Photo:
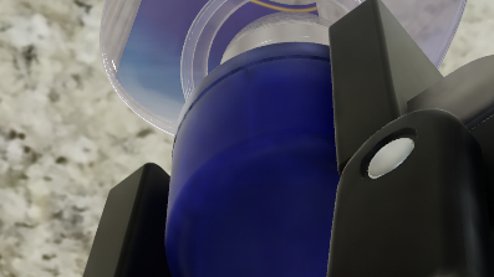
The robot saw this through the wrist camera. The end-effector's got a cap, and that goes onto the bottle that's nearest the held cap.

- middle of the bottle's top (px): [294, 123]
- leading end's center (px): [294, 148]
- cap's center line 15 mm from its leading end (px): [299, 216]
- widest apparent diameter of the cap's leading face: 240 px
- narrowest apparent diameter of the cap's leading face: 205 px
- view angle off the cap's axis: 31°
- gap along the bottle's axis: 7.3 mm
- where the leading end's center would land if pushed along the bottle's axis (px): [292, 125]
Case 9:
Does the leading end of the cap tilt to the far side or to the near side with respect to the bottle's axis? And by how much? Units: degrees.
6° to the near side
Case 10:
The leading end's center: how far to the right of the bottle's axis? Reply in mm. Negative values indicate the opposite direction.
-0.4
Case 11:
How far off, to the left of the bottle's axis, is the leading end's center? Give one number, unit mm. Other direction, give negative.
+0.4
